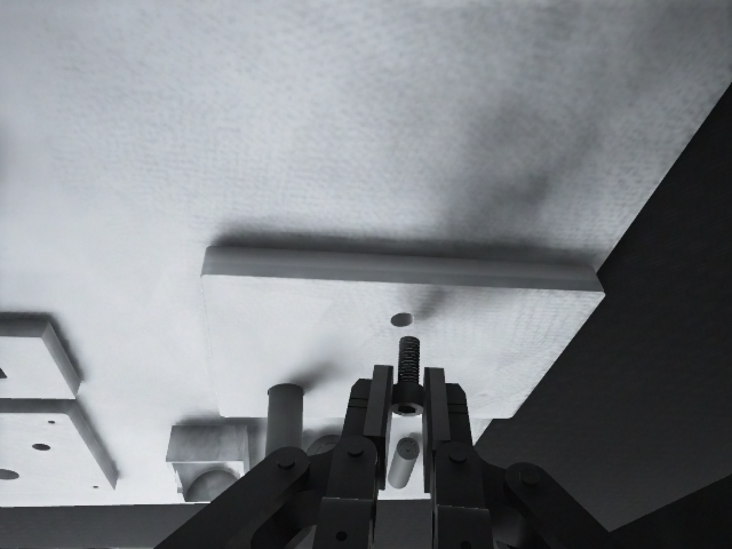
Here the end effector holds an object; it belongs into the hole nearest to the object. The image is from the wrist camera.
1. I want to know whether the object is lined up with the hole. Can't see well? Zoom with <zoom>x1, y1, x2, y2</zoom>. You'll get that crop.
<zoom>360, 280, 480, 400</zoom>
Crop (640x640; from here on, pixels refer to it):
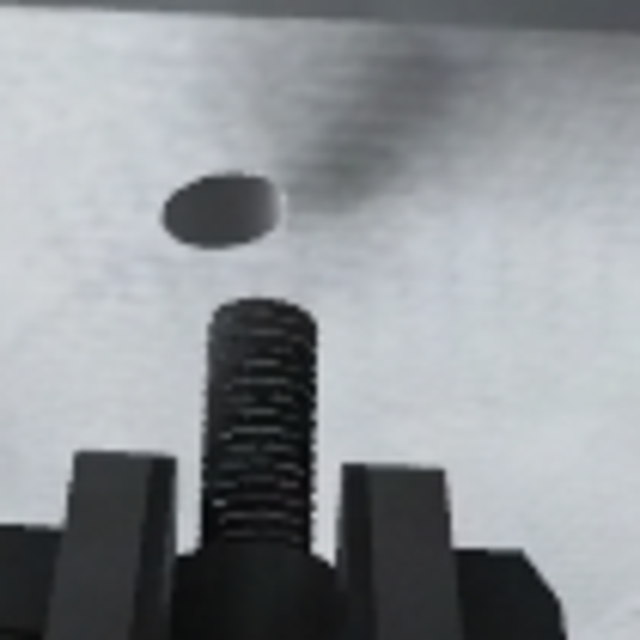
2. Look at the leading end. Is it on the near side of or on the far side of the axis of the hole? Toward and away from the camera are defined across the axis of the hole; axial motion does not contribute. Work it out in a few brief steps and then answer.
Leading end at (262, 322), hole at (224, 212)
Gap along the axis ≈ 8.2 mm
Pushed straight in, it lands at (249, 229)
Its miss has a component of 19.7 px to the far side
Scale that way ≈ 7.96 px/mm
Offset = 19.7 / 7.96 = 2.5 mm
Answer: Far side
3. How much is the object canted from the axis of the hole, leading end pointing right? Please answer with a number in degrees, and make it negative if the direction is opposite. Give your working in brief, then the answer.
Leading end at (262, 322)
20 mm back along its center line: (254, 580)
If it were straight, that would be at (298, 571)
The difference has a component of 44.7 px left
At about 14.92 px/mm, that's 44.7 / 14.92 = 3.0 mm
Its back end leans asin(3.0 / 20) = 9° that way, so its leading end points right
Answer: 9
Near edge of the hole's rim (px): (219, 176)
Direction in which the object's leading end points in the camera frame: [0.08, -0.79, 0.60]
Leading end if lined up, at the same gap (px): (237, 306)
